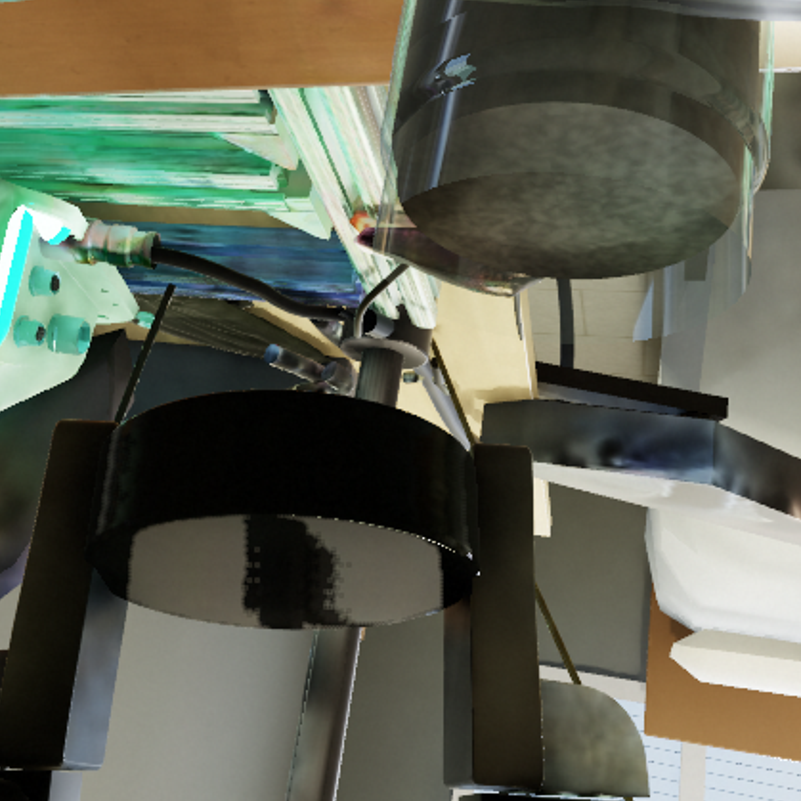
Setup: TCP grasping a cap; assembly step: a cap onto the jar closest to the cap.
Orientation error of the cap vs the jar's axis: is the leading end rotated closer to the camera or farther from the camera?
Farther

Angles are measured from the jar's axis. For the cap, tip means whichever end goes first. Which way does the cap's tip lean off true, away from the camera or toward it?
Away

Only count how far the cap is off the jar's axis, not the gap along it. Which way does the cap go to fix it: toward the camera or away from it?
Toward the camera, 18.3 mm.

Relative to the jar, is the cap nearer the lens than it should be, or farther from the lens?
Farther

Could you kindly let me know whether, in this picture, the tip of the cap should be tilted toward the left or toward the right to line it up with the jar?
The tip should be tilted toward the right.
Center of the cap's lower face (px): (289, 476)
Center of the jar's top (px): (559, 205)
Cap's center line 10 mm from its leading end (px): (285, 557)
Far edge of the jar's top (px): (531, 276)
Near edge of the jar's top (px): (600, 103)
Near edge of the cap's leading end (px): (273, 387)
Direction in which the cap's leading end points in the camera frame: [0.02, -0.87, 0.50]
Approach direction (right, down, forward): [0.17, -0.93, 0.33]
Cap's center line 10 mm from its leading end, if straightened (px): (272, 559)
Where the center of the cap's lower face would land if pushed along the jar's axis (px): (335, 246)
